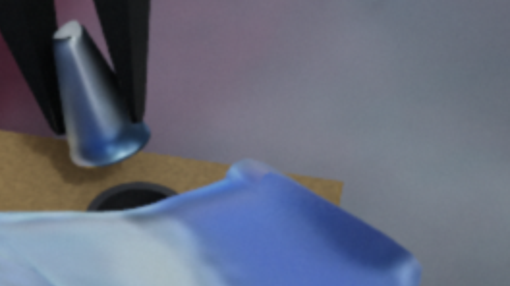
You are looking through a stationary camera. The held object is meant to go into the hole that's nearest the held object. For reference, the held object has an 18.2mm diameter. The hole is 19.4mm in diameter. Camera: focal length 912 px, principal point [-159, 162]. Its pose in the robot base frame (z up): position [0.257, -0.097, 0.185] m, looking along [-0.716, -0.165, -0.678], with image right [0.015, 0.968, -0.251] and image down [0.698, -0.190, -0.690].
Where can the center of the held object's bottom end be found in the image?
[110, 144]

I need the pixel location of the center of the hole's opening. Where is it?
[138, 221]

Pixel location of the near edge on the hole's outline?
[140, 255]

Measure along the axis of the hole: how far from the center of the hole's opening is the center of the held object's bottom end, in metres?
0.0123 m

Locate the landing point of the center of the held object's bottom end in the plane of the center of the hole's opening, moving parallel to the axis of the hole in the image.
[112, 181]

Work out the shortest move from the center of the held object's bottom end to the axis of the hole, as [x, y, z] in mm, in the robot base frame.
[13.0, 2.7, 0.0]

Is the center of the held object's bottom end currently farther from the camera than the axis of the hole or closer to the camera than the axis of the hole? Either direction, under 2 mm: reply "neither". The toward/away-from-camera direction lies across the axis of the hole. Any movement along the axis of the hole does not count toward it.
Farther

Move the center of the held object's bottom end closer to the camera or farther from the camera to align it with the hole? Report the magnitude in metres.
0.0123 m closer

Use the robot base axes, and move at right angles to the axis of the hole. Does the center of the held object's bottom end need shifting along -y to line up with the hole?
No

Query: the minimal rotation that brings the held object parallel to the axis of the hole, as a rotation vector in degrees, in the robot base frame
[-11, 18, 0]

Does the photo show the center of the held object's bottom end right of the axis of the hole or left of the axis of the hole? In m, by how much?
0.0050 m left

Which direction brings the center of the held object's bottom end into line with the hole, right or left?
Right

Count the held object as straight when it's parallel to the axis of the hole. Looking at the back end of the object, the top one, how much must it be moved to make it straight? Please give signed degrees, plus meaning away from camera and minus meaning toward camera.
-16°
